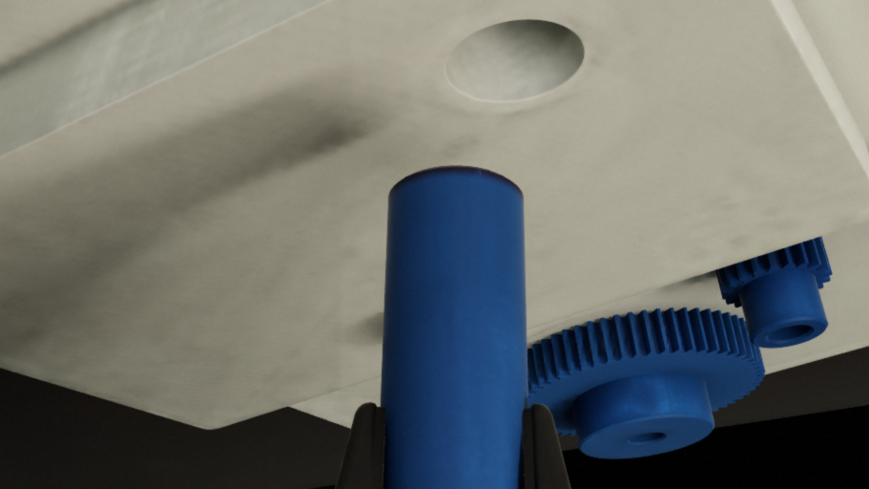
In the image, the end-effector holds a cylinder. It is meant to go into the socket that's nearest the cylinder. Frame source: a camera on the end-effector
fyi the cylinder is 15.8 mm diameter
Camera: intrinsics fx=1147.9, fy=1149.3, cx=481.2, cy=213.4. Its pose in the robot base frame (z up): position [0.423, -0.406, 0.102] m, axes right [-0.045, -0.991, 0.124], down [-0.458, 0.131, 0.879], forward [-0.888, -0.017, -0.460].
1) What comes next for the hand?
Tilt the cylinder's tail end 6.9° right, pivoting on its leading end. Shift the cylinder 9 mm right and 1 mm away from the camera. Then slide it straight in.
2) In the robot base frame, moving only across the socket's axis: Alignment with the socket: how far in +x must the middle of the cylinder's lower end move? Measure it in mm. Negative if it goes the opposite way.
-1
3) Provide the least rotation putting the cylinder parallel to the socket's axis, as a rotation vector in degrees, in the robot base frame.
[7, 0, 0]
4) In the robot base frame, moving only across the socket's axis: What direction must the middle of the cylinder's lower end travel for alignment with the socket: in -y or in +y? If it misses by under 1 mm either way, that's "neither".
-y
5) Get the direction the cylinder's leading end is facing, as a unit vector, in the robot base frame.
[0.00, -0.12, -0.99]
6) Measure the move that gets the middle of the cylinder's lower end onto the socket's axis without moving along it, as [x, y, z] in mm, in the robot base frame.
[-0.5, -9.4, 0.0]
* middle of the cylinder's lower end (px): (456, 196)
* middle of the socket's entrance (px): (515, 63)
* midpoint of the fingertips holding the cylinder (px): (460, 428)
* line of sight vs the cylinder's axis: 61.9°
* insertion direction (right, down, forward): [-0.12, -0.88, 0.46]
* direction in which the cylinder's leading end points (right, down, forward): [0.00, -0.89, 0.46]
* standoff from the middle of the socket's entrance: 18 mm
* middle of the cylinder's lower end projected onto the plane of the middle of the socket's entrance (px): (439, 70)
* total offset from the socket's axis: 9 mm
